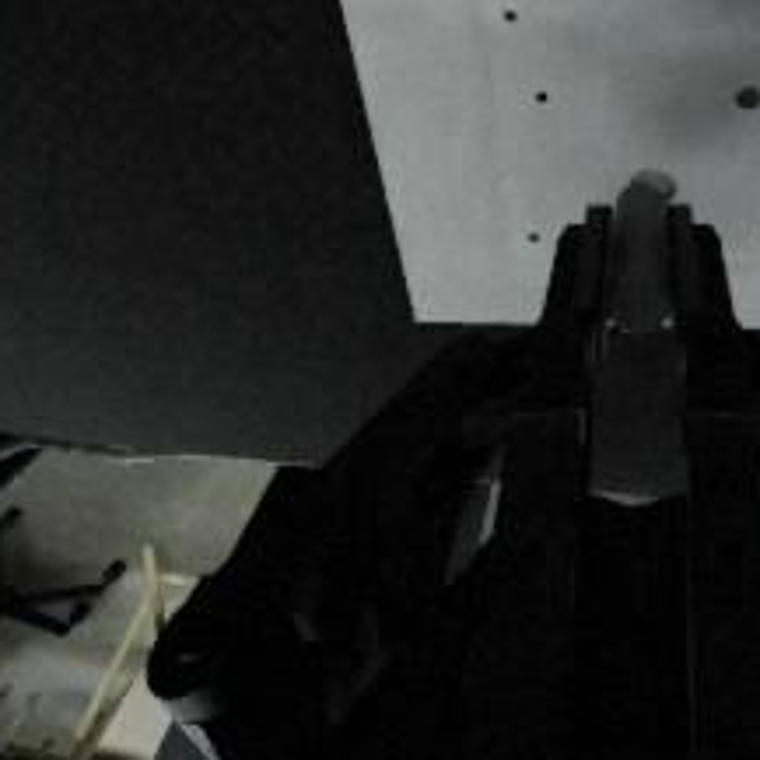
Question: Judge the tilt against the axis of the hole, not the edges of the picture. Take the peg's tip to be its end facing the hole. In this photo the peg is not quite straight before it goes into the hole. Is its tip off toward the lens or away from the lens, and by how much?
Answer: Away from the lens, 12°
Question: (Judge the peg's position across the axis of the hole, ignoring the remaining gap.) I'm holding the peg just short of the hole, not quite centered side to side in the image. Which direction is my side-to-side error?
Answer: Leftward.
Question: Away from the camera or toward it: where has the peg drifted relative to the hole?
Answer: Toward it
